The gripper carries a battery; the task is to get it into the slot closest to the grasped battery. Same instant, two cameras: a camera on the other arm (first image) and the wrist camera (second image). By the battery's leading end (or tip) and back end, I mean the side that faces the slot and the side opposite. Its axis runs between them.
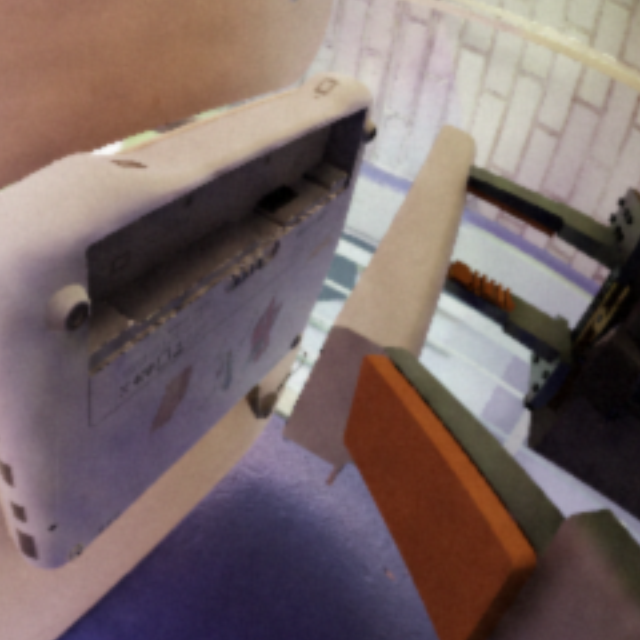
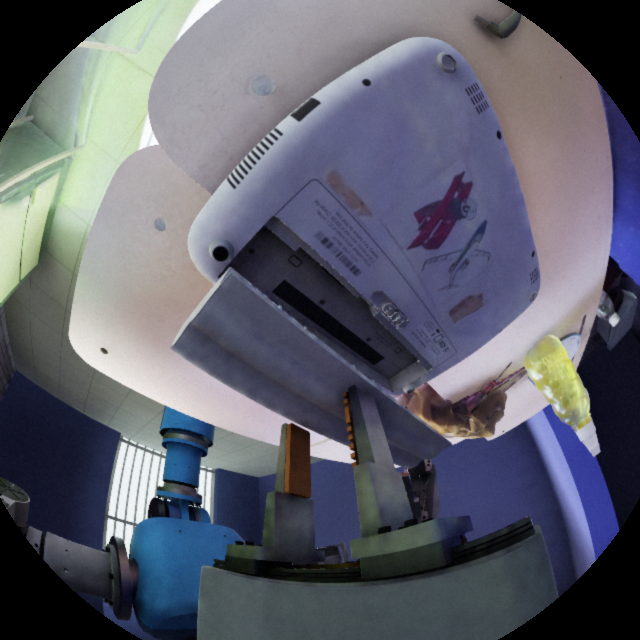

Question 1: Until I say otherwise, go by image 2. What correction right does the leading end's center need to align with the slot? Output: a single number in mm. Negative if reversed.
14

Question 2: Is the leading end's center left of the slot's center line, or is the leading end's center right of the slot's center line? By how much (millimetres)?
left, 14 mm

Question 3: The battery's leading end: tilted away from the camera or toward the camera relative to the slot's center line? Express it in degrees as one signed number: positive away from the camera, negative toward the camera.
8

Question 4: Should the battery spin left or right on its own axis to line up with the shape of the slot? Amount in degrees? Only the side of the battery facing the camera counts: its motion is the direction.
left, 1 degree

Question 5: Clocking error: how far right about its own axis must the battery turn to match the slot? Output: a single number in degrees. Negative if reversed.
-1
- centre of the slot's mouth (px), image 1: (266, 203)
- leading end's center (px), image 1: (396, 225)
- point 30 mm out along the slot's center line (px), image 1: (331, 234)
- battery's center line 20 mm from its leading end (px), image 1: (443, 250)
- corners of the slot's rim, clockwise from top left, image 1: (83, 245), (366, 105), (347, 188), (87, 379)
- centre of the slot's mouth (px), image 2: (356, 335)
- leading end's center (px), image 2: (350, 400)
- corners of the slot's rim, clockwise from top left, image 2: (274, 214), (434, 368), (393, 392), (217, 276)
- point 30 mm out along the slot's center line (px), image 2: (365, 368)
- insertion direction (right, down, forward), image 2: [-0.11, -0.67, 0.73]
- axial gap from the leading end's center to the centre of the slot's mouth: 51 mm
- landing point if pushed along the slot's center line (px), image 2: (337, 339)
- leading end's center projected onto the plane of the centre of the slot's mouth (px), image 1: (280, 171)
